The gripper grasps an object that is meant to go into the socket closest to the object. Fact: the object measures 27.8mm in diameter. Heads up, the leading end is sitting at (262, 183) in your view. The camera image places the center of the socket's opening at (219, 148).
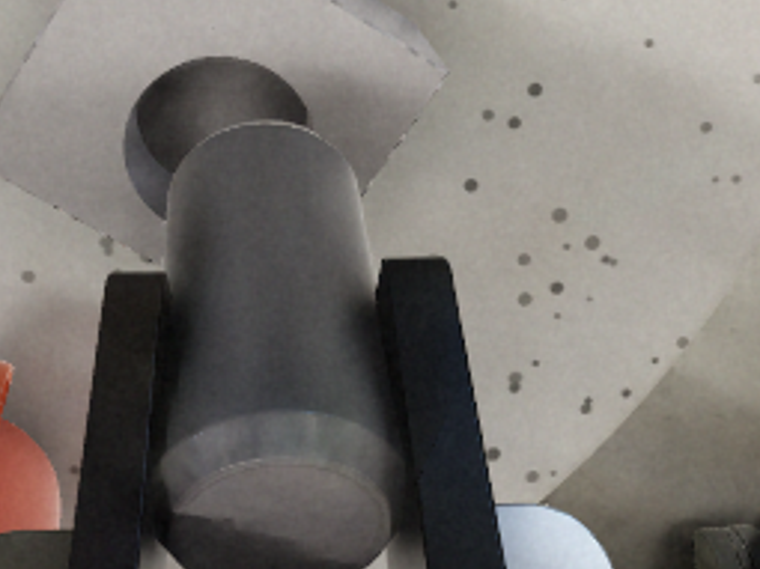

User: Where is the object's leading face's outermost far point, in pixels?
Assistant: (261, 246)
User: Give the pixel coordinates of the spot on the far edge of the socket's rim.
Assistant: (220, 236)
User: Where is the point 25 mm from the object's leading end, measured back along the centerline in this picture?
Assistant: (269, 310)
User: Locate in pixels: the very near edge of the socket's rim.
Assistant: (219, 56)
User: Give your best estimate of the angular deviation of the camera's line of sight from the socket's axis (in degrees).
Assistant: 21
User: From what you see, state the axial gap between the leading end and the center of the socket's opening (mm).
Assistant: 10.2
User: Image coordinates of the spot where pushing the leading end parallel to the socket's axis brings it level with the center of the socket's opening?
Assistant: (261, 158)
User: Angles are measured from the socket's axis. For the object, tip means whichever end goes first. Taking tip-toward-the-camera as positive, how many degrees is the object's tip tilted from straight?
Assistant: 16 degrees
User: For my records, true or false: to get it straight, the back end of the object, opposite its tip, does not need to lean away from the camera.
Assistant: True
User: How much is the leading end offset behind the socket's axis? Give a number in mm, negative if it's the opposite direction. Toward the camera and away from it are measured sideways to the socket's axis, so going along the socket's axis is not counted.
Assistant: 1.7
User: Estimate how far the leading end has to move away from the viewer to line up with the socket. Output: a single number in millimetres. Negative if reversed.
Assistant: -1.7
